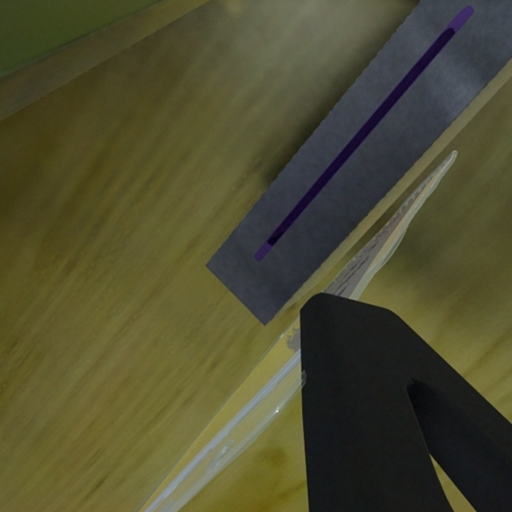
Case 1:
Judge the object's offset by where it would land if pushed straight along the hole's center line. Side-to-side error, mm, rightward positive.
4 mm

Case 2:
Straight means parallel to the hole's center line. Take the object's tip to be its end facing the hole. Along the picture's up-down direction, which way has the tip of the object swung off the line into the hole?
Upward

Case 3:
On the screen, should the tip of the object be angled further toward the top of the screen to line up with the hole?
No

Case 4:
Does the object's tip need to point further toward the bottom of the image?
Yes

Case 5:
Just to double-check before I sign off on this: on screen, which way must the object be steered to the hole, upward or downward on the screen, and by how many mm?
Upward, 27 mm

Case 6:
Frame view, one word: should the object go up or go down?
up

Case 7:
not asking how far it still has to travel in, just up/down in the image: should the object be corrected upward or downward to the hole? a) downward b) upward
b

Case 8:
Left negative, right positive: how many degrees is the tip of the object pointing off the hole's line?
-4°

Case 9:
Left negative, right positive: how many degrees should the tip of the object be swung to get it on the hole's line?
4°

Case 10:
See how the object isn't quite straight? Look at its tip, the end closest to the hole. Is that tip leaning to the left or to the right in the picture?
Left
